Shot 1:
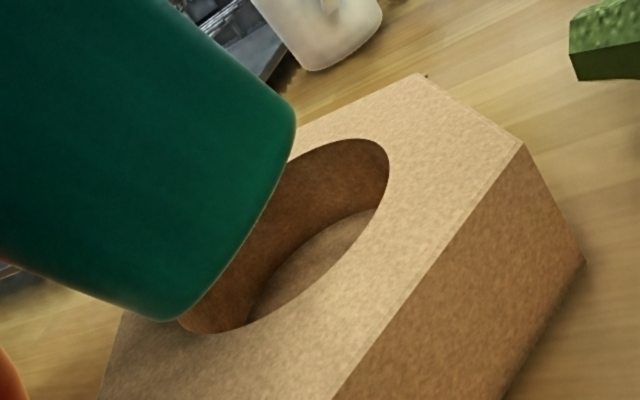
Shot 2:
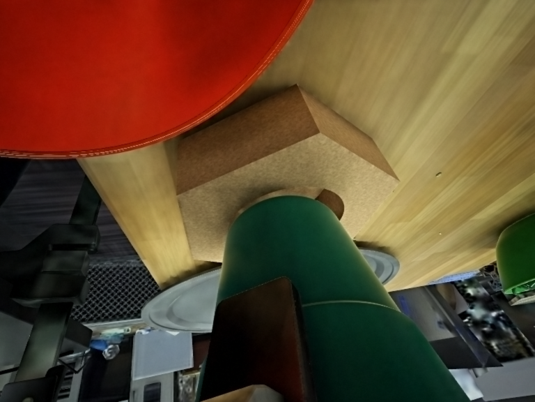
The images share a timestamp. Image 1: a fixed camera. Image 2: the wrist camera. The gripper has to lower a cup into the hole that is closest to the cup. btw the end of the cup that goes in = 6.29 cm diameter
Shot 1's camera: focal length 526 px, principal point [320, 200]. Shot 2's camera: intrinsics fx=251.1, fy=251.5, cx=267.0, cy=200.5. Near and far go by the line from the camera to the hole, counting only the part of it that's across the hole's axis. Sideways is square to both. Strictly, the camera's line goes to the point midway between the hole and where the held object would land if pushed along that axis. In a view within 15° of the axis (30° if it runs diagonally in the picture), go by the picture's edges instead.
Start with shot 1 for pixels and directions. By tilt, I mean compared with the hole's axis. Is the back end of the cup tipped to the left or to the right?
left
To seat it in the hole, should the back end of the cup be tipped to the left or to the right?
right
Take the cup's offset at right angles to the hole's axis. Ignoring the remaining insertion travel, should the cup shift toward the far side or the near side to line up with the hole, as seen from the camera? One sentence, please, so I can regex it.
It should shift toward the far side.
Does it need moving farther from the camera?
Yes.
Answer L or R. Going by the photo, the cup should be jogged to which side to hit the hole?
R
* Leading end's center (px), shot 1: [231, 214]
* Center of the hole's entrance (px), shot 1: [275, 224]
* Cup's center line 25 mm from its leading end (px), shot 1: [136, 157]
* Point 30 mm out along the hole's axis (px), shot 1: [196, 134]
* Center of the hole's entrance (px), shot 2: [287, 224]
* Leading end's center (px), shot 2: [283, 239]
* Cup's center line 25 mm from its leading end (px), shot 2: [292, 279]
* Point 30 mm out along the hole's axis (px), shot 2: [301, 277]
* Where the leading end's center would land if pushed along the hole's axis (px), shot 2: [278, 222]
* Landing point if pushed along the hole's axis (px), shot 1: [257, 243]
